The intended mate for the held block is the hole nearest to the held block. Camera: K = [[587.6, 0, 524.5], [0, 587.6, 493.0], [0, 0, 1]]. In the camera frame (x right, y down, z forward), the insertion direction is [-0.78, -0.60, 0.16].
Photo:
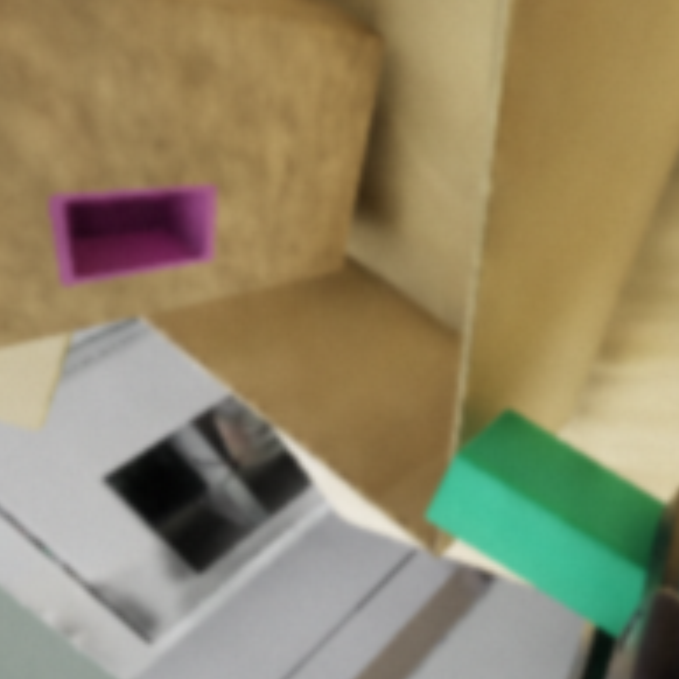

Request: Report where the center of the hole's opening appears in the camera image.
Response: (143, 232)
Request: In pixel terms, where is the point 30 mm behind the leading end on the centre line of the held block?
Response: (604, 541)
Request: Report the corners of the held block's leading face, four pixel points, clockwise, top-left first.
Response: (454, 452), (508, 405), (478, 461), (421, 519)
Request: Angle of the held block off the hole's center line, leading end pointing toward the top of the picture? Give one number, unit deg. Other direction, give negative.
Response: -5.9
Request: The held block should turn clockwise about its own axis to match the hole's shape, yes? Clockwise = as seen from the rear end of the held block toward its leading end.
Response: No
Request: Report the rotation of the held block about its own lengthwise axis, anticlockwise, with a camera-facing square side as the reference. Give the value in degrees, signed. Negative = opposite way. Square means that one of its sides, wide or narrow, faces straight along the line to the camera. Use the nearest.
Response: 29.1
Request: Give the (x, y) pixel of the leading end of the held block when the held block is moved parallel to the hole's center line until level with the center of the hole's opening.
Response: (156, 218)
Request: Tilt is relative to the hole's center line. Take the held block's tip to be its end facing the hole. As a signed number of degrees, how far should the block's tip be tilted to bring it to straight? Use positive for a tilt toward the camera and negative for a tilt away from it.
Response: -6.9°
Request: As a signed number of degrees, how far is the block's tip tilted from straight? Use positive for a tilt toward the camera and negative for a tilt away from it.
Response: +6.9°
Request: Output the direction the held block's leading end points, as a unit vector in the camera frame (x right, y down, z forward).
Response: [-0.85, -0.53, 0.03]
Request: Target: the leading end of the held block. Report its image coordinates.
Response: (468, 457)
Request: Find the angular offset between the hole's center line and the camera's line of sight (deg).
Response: 42.9 degrees
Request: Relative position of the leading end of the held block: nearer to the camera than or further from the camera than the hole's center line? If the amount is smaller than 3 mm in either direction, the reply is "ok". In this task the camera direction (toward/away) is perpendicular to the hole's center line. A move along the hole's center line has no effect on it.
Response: ok
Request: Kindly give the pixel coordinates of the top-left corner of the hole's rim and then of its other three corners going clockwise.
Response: (63, 201), (206, 190), (204, 257), (73, 278)
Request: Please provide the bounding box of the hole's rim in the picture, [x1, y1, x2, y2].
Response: [63, 190, 206, 278]
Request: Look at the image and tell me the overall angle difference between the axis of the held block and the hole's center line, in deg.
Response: 9.1 degrees
